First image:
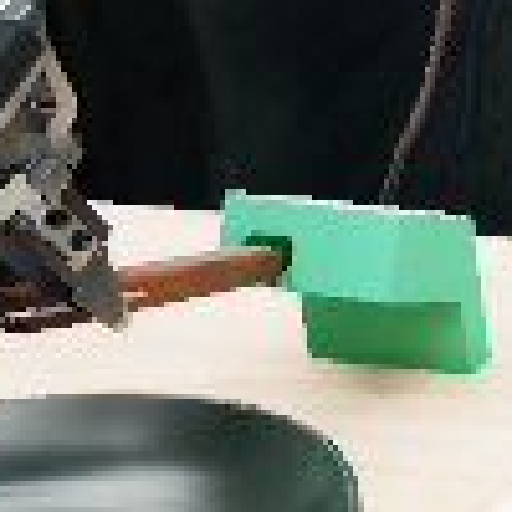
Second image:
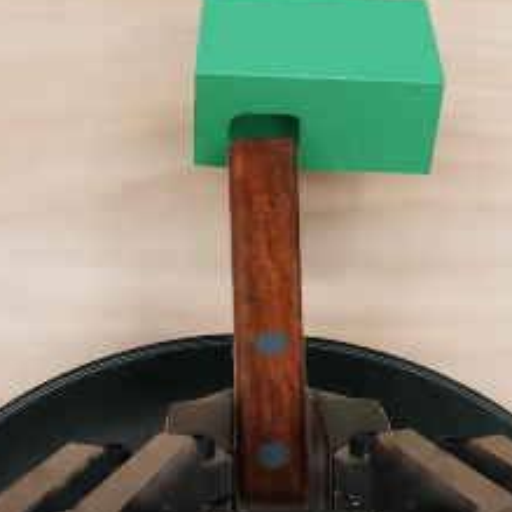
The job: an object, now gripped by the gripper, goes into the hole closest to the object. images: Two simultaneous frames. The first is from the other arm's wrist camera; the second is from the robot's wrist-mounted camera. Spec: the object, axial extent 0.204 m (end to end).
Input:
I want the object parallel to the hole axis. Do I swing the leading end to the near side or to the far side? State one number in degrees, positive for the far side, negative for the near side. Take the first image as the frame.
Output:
-1
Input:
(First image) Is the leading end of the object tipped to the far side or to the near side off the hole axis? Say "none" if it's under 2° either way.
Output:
none
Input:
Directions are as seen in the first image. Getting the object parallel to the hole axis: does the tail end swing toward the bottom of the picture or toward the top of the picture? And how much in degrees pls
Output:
up, 8°
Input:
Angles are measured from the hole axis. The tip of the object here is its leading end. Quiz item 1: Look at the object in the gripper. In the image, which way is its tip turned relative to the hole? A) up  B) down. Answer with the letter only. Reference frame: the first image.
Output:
A
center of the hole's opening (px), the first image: (266, 251)
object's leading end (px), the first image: (258, 262)
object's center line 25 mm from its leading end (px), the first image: (203, 273)
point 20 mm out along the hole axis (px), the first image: (222, 250)
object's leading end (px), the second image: (262, 150)
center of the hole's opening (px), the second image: (264, 133)
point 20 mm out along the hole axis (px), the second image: (263, 184)
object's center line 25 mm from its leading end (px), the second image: (264, 227)
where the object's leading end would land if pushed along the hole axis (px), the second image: (262, 143)
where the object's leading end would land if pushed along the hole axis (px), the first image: (264, 262)
